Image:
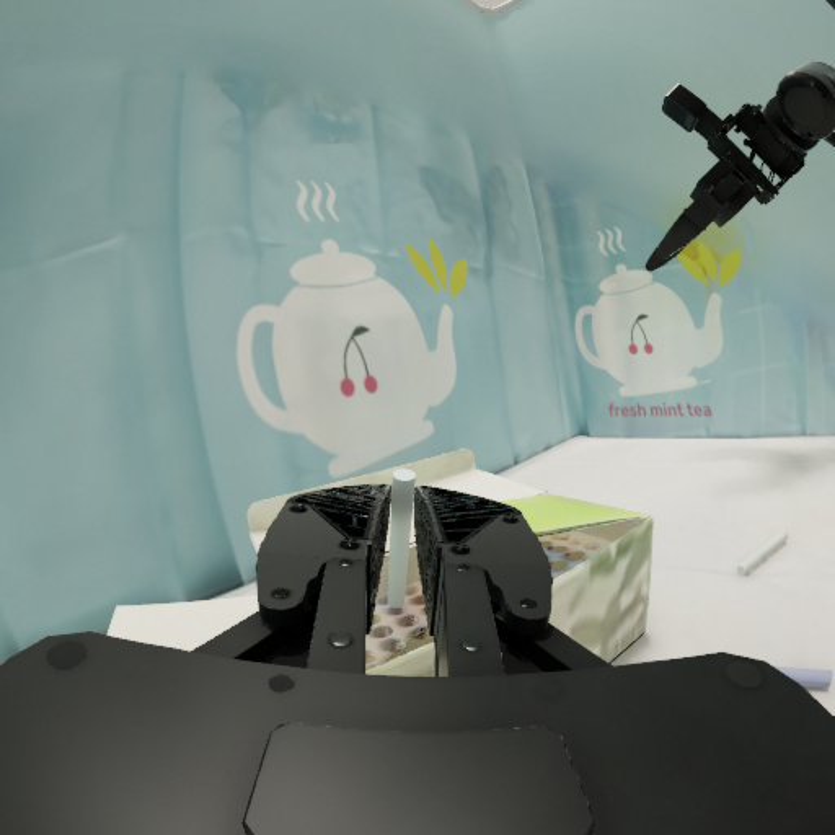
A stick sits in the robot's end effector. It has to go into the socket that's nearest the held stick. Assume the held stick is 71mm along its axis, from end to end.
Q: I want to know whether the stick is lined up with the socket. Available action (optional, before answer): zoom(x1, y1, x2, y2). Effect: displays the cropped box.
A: zoom(280, 510, 450, 680)
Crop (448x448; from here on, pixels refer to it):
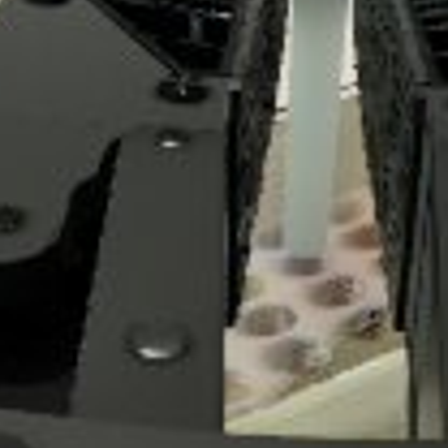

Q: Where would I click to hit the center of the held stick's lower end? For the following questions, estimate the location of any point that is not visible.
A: [304, 243]

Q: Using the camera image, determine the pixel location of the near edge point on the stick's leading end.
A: [307, 259]

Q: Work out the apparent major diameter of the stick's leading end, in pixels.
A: 44

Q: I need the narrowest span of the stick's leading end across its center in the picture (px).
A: 32

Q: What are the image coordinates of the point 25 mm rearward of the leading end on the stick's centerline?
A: [311, 142]

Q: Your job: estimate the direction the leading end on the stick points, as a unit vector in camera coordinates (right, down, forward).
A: [-0.07, 0.92, 0.39]

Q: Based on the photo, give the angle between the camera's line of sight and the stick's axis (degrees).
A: 42

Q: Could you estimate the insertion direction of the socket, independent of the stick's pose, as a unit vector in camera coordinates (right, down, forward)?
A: [0.15, 0.98, 0.11]

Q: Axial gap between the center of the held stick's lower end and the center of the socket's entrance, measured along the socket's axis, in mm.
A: 4.5 mm

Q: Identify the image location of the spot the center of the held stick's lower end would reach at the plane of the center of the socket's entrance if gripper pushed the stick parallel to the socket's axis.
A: [309, 263]

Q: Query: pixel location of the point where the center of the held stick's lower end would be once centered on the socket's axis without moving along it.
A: [306, 242]

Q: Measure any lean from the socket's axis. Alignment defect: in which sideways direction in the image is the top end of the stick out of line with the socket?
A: Right

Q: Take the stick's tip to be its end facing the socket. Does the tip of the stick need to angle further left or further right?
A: Further right

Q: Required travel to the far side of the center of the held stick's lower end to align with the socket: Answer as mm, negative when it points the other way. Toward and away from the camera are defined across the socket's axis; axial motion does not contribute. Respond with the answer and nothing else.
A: +0.1

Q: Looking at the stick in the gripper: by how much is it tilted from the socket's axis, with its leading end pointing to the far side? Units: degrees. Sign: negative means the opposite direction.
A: +19

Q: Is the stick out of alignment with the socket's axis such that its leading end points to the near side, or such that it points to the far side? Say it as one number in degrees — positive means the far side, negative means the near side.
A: +19
